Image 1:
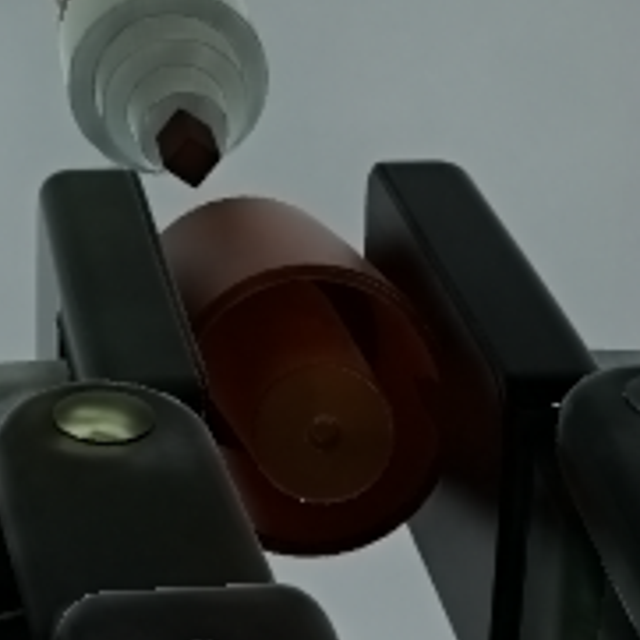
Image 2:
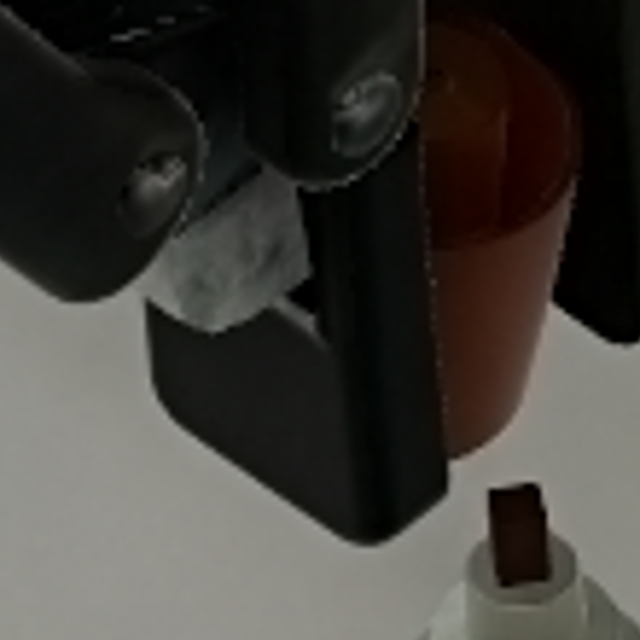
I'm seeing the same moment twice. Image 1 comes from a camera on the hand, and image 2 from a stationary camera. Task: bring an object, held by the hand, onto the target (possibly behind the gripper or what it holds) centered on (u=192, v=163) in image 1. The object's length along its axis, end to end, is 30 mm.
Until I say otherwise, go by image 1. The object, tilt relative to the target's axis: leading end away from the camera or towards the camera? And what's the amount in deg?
away, 12°
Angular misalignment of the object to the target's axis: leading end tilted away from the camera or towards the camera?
away
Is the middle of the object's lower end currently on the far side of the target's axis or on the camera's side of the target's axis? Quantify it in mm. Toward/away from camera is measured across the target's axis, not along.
far side, 8.2 mm
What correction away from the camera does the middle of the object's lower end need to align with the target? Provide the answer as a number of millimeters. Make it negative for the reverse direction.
-8.2
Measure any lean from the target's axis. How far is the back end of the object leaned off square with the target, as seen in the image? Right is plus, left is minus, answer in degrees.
5°
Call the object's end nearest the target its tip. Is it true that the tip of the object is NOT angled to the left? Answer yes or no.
no
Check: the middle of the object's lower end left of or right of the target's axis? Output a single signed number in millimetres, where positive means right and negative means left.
0.5
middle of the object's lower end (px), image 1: (245, 311)
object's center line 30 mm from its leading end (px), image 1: (323, 432)
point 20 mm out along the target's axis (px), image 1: (227, 276)
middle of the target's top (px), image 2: (516, 502)
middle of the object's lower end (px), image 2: (392, 358)
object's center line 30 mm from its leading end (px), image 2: (436, 82)
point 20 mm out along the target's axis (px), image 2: (501, 285)
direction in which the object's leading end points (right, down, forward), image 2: [-0.06, 0.56, 0.82]
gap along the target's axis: 10.5 mm
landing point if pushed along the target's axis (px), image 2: (401, 470)
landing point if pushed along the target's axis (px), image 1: (226, 250)
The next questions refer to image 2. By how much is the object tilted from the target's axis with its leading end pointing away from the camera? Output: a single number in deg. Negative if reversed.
10
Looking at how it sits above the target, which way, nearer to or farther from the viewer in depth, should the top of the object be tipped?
Away from the viewer
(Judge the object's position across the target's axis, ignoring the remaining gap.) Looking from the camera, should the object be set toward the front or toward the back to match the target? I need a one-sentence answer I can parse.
It should be set toward the front.
